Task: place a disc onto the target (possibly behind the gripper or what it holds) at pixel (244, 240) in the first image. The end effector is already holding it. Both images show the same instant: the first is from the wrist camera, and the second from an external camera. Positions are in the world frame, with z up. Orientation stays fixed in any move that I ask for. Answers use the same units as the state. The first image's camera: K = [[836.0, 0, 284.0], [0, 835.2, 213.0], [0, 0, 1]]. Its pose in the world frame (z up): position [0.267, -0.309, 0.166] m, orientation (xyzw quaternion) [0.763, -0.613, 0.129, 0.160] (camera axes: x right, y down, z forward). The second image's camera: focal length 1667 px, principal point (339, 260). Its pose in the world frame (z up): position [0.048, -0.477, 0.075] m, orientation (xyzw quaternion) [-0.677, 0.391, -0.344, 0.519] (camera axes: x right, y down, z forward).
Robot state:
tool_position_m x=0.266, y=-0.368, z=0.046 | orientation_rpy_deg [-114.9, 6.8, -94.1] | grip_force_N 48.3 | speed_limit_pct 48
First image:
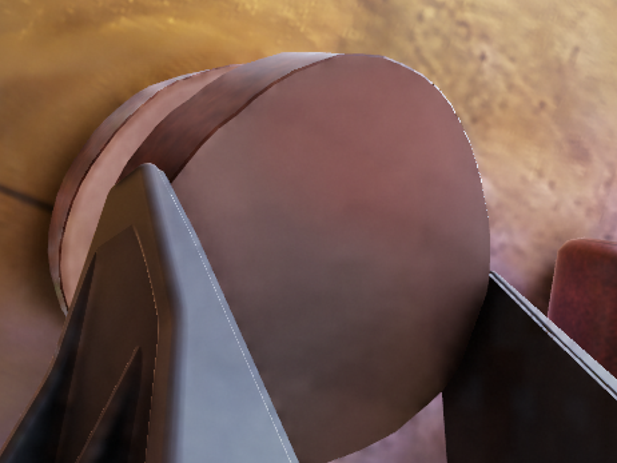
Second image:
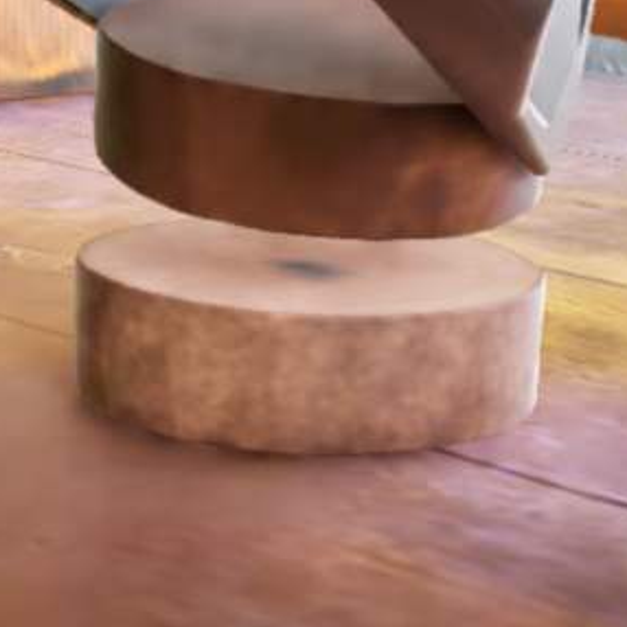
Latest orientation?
[-114.9, 6.8, -94.1]

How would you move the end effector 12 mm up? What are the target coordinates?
x=0.266, y=-0.368, z=0.058
